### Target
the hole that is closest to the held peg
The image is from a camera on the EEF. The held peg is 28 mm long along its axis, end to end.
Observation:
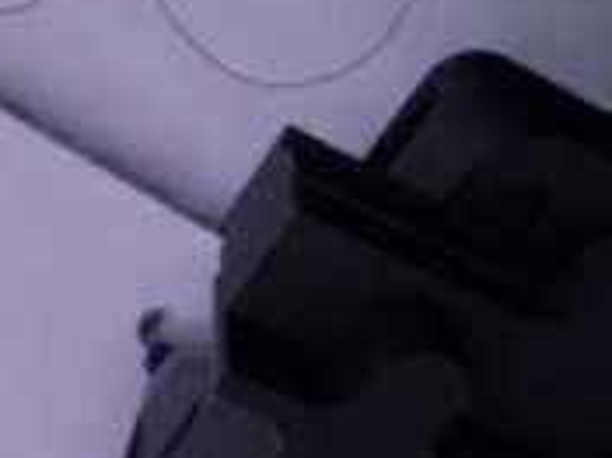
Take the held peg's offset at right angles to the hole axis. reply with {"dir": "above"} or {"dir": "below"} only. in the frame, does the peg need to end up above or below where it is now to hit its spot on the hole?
{"dir": "above"}
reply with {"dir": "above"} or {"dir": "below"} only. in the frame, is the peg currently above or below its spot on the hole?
{"dir": "below"}
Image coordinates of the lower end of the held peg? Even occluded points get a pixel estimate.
(162, 360)
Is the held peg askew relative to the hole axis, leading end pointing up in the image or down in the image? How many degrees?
Can't tell exactly from this view: probably between 53.0° up and 6.0° down. A closer look or another angle would help.
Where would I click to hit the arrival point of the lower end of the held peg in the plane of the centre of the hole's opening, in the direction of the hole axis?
(159, 357)
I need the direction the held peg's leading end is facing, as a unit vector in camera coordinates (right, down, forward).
[-0.23, -0.21, 0.95]
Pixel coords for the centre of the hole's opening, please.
(159, 329)
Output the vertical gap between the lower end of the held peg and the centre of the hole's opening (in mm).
2.5 mm
